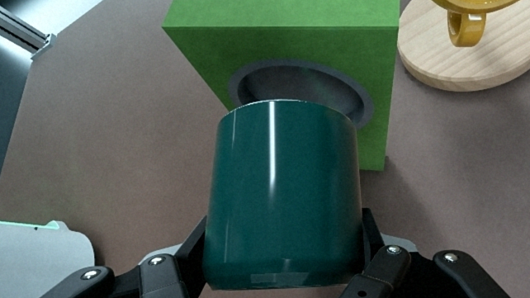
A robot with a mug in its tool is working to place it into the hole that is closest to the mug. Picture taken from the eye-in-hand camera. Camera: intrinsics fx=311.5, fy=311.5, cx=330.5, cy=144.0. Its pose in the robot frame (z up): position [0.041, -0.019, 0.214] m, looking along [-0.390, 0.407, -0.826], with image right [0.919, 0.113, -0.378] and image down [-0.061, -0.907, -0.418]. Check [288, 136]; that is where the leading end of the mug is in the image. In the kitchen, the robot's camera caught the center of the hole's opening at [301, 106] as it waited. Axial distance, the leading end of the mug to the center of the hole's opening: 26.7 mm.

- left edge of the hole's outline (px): [237, 93]
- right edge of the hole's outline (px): [362, 118]
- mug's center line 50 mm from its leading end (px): [286, 231]
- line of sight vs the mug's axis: 63.2°
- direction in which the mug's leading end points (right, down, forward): [-0.04, -0.90, 0.43]
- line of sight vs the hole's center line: 59.9°
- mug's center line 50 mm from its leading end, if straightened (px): [270, 231]
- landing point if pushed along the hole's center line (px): [296, 94]

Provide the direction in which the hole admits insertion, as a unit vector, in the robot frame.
[0.00, 1.00, 0.00]

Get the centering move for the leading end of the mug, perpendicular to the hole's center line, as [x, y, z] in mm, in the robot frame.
[-3.4, 0.0, -12.6]

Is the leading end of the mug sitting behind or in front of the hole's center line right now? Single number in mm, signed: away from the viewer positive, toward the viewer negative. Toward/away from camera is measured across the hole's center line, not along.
-12.4

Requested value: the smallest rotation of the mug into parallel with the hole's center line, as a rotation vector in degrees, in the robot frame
[-2, 0, -9]

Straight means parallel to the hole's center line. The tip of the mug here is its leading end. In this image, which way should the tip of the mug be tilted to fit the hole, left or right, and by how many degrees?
Right, 8.5 degrees

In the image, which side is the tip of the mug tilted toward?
Left

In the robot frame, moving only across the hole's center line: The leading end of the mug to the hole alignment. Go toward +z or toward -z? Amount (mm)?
-z, 12.6 mm

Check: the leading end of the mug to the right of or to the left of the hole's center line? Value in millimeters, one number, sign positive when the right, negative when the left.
-4.1
